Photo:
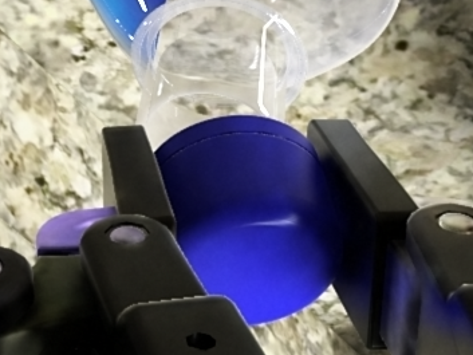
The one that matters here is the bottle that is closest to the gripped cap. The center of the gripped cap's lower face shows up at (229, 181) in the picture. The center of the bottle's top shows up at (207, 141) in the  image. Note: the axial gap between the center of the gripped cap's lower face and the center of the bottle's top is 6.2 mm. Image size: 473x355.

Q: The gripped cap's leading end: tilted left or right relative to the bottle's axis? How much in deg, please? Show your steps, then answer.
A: Leading end at (229, 181)
10 mm back along its center line: (240, 226)
If it were straight, that would be at (224, 226)
The difference has a component of 15.2 px right
At about 6.45 px/mm, that's 15.2 / 6.45 = 2.4 mm
Its tail end leans asin(2.4 / 10) = 14° that way, so its leading end points left
Answer: left, 14°
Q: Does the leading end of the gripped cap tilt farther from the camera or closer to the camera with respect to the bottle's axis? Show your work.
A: Leading end at (229, 181)
10 mm back along its center line: (240, 226)
If it were straight, that would be at (224, 226)
The difference has a component of 1.1 px closer to the camera
At about 4.22 px/mm, that's 1.1 / 4.22 = 0.3 mm
Its tail end leans asin(0.3 / 10) = 2° that way, so its leading end points farther from the camera
Answer: farther
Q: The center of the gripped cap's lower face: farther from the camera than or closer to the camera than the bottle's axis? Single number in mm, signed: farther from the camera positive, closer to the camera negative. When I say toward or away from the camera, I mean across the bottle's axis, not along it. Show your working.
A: Leading end at (229, 181), bottle at (207, 141)
Gap along the axis ≈ 6.2 mm
Pushed straight on, it lands at (231, 154)
Its miss has a component of 10.1 px farther from the camera
Scale that way ≈ 4.2 px/mm
Offset = 10.1 / 4.2 = 2.4 mm
Answer: 2.4
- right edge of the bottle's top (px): (284, 151)
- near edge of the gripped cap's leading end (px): (237, 113)
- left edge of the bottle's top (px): (133, 132)
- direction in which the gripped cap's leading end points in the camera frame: [-0.03, -0.61, 0.79]
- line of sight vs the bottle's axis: 44°
